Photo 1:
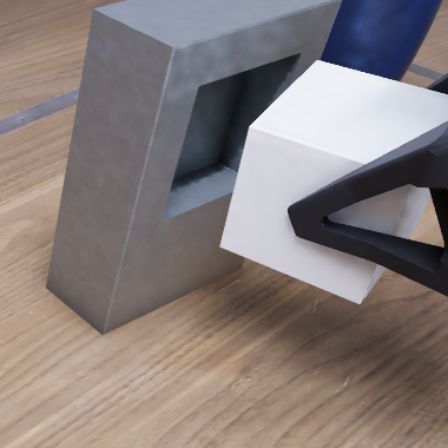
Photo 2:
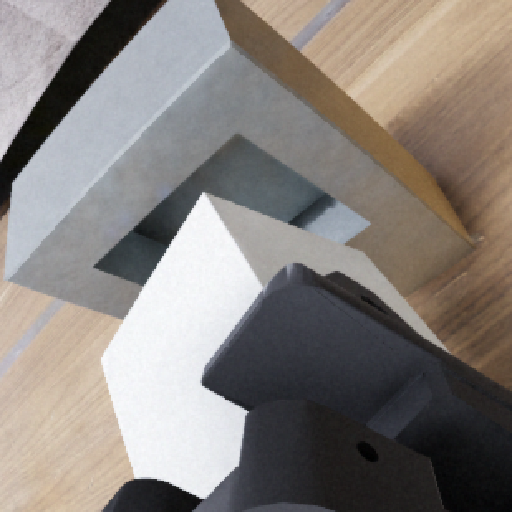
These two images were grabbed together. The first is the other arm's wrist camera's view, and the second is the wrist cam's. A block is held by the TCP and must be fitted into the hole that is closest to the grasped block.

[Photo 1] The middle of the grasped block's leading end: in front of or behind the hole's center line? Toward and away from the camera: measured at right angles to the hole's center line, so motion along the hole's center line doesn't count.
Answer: in front

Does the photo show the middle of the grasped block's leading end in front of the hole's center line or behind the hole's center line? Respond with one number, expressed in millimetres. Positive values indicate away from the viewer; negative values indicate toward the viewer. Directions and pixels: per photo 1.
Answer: -5

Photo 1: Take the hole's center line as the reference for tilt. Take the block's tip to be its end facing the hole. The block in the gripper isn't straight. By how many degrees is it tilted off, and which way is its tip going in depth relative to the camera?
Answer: 12°, tip toward the camera

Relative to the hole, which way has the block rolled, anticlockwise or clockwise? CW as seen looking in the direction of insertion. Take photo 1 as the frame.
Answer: anticlockwise

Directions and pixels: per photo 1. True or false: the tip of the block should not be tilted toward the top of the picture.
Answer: False

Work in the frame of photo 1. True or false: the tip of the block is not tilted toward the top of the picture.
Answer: True

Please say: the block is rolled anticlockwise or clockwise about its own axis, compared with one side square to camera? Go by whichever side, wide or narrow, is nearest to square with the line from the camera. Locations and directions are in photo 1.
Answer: anticlockwise
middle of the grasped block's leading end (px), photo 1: x=266, y=155
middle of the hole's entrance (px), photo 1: x=229, y=139
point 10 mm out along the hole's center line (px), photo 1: x=245, y=148
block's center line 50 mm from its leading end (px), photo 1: x=379, y=194
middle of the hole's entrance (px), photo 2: x=237, y=245
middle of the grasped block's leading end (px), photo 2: x=236, y=305
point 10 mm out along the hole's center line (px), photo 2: x=243, y=268
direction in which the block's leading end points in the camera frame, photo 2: [-0.39, -0.54, 0.75]
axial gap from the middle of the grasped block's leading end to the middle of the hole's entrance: 24 mm
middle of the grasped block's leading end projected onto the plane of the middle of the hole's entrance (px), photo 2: x=221, y=247
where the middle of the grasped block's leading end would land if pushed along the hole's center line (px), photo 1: x=226, y=134

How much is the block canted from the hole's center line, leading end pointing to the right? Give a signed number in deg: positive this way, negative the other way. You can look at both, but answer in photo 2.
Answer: -11
